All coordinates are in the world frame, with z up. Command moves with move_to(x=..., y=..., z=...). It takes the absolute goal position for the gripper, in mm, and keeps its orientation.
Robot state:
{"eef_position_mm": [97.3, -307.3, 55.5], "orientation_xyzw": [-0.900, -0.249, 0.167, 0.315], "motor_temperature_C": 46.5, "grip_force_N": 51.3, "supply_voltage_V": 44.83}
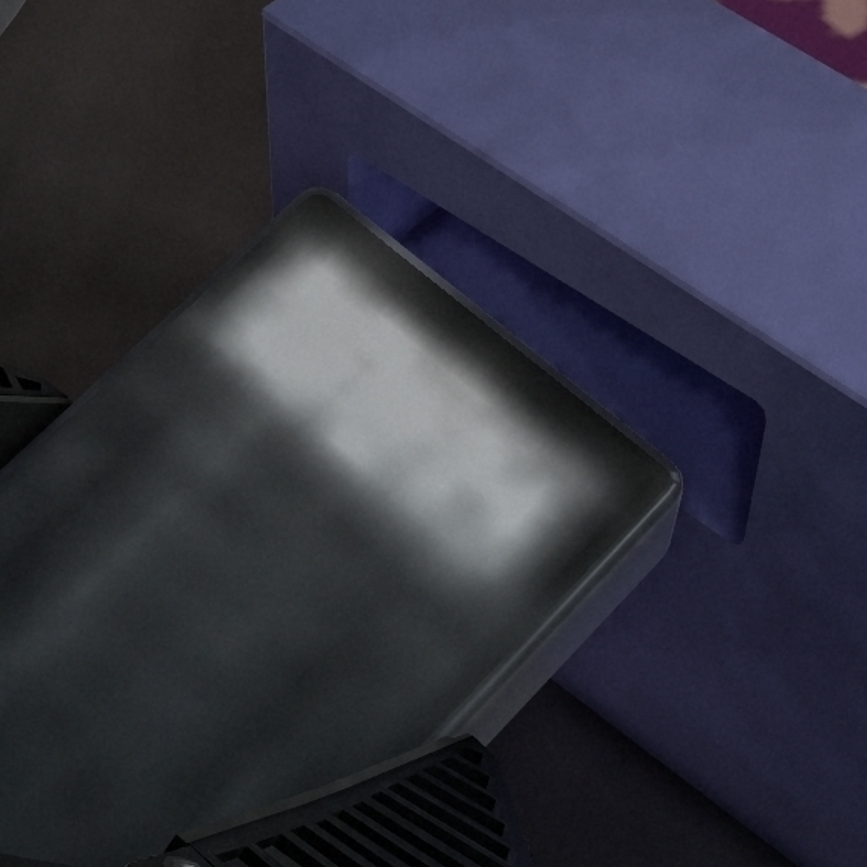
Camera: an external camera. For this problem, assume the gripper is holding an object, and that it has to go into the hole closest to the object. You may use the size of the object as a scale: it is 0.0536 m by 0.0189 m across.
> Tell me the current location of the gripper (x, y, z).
[97.3, -307.3, 55.5]
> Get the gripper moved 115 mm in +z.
move_to(x=97.3, y=-307.3, z=170.5)
